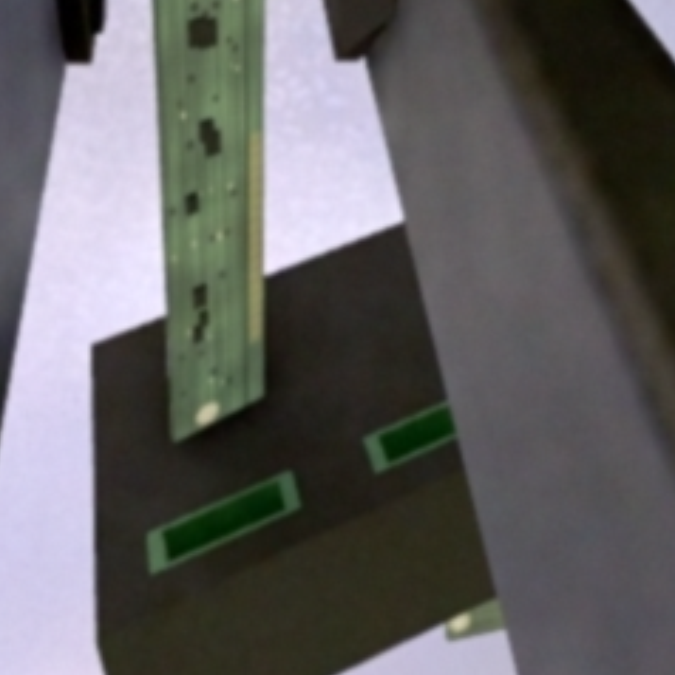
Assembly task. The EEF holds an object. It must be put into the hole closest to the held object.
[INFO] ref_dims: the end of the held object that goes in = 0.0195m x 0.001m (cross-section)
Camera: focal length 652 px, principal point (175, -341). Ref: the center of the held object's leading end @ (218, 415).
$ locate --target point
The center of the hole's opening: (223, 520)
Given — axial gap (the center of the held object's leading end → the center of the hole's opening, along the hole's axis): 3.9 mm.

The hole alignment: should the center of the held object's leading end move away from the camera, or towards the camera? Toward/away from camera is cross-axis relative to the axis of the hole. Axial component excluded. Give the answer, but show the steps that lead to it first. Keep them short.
Leading end at (218, 415), hole at (223, 520)
Gap along the axis ≈ 3.9 mm
Pushed straight in, it lands at (222, 433)
Its miss has a component of 78.6 px away from the camera
Scale that way ≈ 6.46 px/mm
Offset = 78.6 / 6.46 = 12.2 mm
Final answer: Towards
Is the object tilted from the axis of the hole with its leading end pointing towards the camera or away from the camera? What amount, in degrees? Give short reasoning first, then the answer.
If it were straight, the object would be seen about 40° from end-on
It's seen about 26° from end-on
Its rear end leans 40 - 26 = 14° towards the camera, so its leading end points away from the camera
Final answer: Away, 14°
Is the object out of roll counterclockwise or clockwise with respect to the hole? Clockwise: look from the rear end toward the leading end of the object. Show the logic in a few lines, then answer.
Across its leading end, its midline runs from (172, 439) to (261, 393)
Matched to the hole, that would run from (170, 428) to (264, 403)
So it's rolled about 9° counterclockwise
Final answer: Counterclockwise
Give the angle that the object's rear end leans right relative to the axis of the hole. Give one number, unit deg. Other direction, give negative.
8
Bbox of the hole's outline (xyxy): [161, 479, 286, 564]
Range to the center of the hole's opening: 19.7 cm
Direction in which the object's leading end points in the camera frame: [0.03, 0.97, 0.25]
